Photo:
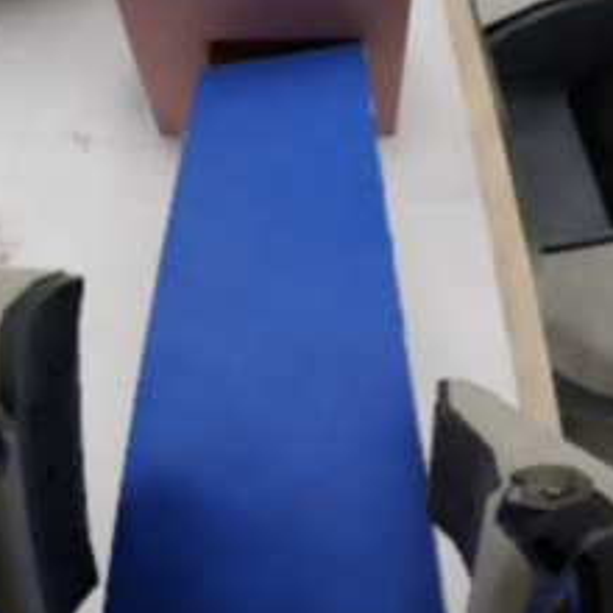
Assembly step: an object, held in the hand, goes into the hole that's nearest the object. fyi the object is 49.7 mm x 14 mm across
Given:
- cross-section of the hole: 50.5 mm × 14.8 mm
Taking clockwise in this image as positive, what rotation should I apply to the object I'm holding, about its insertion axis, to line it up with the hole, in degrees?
+10.0°
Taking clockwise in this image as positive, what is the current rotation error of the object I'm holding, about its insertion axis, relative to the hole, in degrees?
-10.0°
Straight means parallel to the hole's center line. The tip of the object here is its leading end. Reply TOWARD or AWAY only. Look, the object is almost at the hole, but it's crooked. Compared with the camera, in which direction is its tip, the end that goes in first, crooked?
AWAY
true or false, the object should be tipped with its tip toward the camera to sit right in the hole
true
